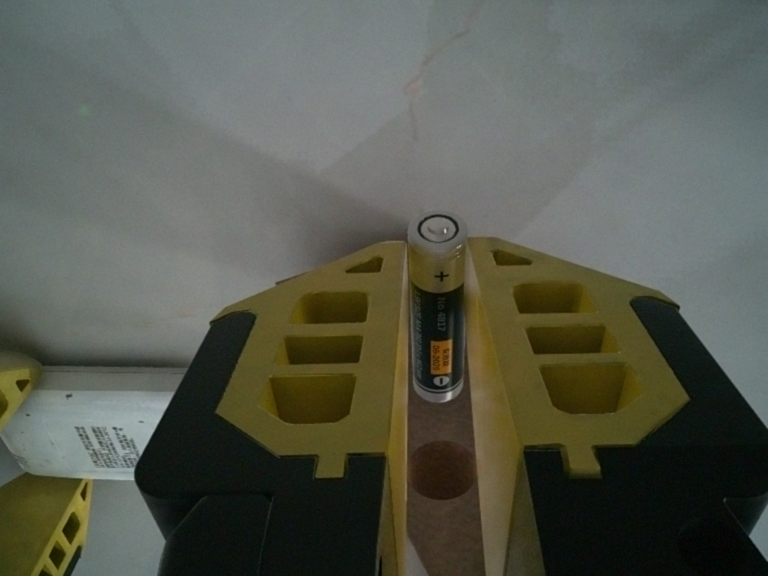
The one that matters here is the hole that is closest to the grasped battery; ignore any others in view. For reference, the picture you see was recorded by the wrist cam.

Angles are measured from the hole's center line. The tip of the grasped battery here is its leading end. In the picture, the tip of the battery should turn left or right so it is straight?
right
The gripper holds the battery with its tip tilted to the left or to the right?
The tip is tilted to the left.
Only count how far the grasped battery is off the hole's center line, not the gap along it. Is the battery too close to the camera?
No.
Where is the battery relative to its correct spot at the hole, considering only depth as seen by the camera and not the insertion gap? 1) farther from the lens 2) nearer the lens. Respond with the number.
1
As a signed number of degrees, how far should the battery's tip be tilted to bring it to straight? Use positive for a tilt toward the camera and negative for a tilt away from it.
+5°
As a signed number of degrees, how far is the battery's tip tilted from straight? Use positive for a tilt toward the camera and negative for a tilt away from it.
-5°
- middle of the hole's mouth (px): (441, 469)
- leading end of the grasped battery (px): (438, 384)
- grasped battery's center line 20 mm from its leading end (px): (438, 320)
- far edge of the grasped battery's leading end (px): (437, 364)
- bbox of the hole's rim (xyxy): [406, 440, 477, 500]
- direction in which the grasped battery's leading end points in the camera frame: [0.05, 0.68, 0.73]
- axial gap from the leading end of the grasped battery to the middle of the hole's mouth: 25.1 mm
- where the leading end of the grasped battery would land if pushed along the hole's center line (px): (441, 457)
